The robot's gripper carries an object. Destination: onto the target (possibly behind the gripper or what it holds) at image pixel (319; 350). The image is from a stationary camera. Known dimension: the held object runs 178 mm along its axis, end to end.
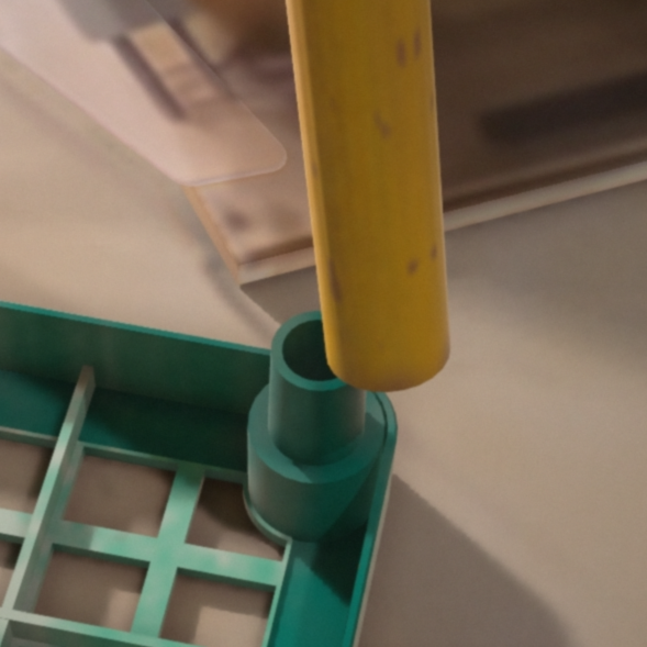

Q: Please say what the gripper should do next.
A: Swing the object's top 7° right and 14° toward the camera, pivoting on its leading end. Shift the object 10.9 mm left and 2.4 mm away from the camera. Then slide it straight on.

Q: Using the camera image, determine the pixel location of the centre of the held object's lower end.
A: (388, 350)

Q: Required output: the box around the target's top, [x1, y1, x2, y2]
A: [270, 310, 368, 391]

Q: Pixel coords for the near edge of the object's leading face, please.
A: (384, 392)

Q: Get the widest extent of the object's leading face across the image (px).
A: 125

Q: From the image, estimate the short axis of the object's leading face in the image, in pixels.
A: 82

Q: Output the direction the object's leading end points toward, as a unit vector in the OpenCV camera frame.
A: [0.08, 0.77, 0.63]

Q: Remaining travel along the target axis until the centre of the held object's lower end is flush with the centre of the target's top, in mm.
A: 4.8 mm

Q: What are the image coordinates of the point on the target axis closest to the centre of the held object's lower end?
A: (320, 333)

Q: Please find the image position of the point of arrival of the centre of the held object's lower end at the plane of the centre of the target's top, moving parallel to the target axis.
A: (386, 367)
